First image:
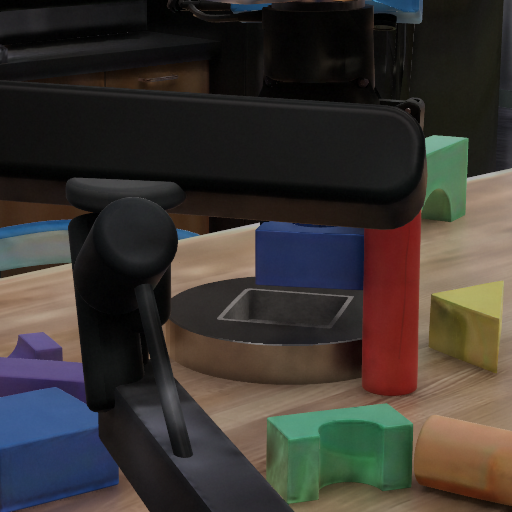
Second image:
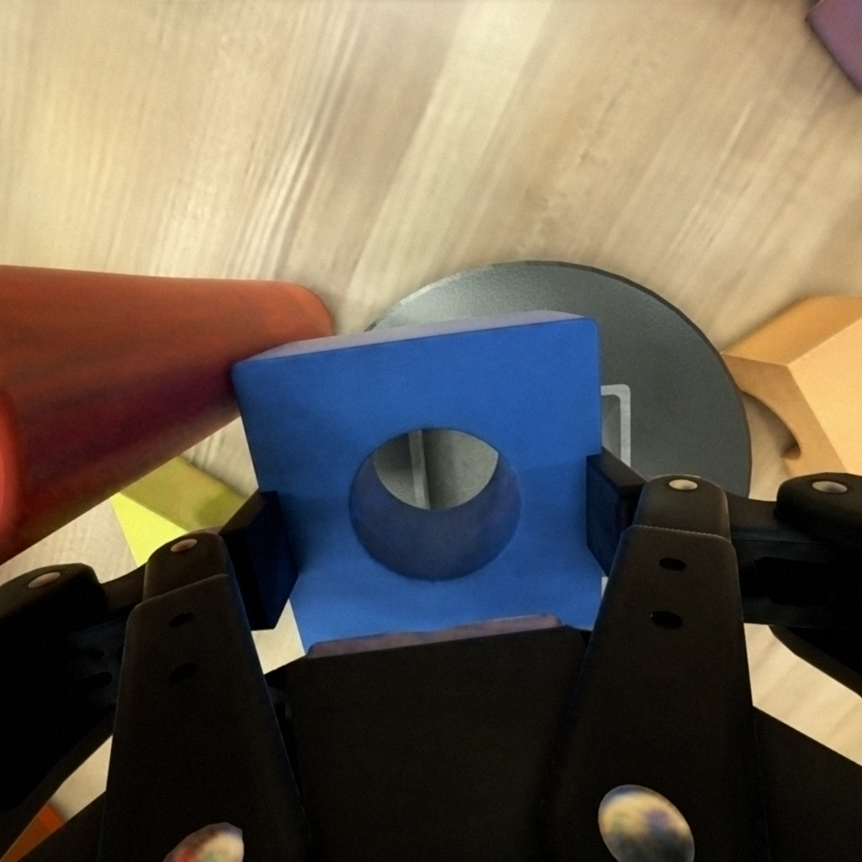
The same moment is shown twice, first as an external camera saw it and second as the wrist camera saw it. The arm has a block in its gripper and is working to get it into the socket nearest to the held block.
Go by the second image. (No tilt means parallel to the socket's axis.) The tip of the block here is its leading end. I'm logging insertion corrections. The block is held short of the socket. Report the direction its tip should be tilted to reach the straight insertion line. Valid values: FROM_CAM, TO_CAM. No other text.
FROM_CAM

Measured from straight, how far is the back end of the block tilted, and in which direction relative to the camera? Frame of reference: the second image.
3°, away from the camera

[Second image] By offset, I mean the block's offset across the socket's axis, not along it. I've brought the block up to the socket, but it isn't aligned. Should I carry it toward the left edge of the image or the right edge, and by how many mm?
The right edge, 25.7 mm

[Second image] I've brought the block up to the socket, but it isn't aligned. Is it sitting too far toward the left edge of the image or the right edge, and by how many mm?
The left edge, 25.7 mm

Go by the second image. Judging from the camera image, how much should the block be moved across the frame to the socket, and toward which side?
25.7 mm toward the right

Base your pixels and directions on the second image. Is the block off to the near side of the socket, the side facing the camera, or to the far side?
near

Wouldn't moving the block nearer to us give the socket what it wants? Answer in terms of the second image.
No

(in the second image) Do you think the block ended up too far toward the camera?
Yes
